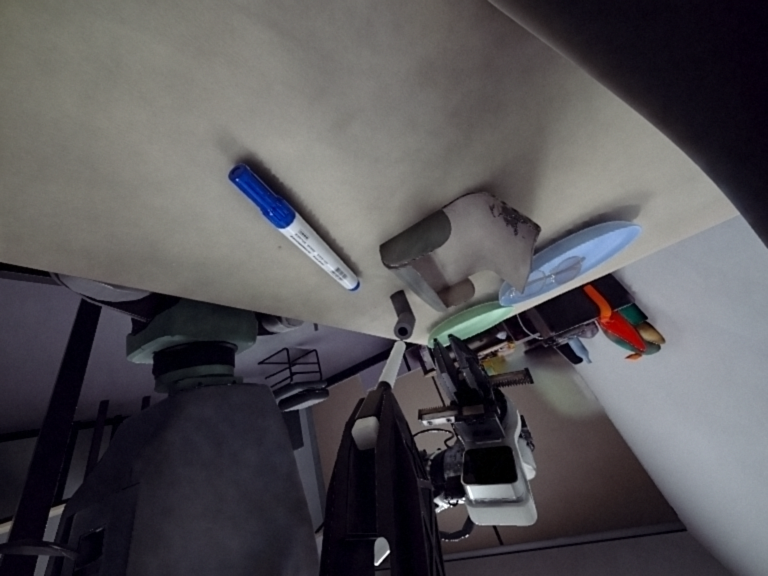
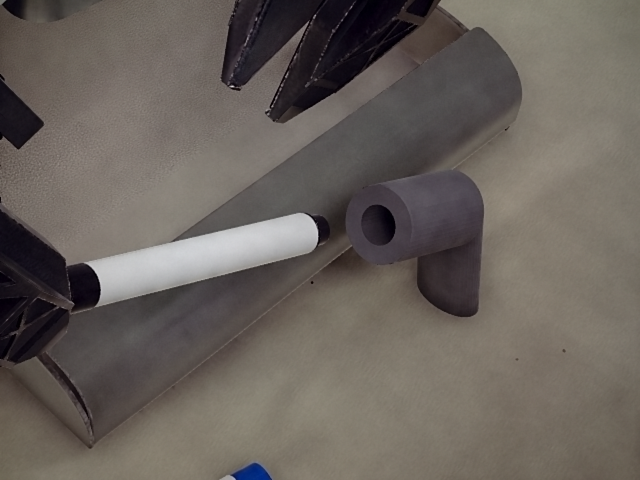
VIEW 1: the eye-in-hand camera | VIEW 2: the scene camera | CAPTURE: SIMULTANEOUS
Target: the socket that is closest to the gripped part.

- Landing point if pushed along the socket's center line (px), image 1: [404, 332]
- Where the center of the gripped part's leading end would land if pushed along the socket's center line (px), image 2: [377, 215]
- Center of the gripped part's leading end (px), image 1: [401, 343]

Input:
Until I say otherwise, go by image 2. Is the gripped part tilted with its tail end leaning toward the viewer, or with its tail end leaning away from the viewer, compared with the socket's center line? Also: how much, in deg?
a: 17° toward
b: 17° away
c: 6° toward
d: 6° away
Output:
d
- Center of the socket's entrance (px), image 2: [378, 225]
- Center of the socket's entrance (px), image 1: [402, 331]
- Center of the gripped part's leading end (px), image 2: [318, 229]
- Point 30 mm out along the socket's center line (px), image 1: [397, 345]

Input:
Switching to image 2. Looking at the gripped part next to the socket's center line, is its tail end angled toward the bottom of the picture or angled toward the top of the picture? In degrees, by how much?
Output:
0°
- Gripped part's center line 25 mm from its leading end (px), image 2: [243, 247]

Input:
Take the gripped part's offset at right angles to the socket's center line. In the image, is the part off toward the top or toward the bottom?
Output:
Top
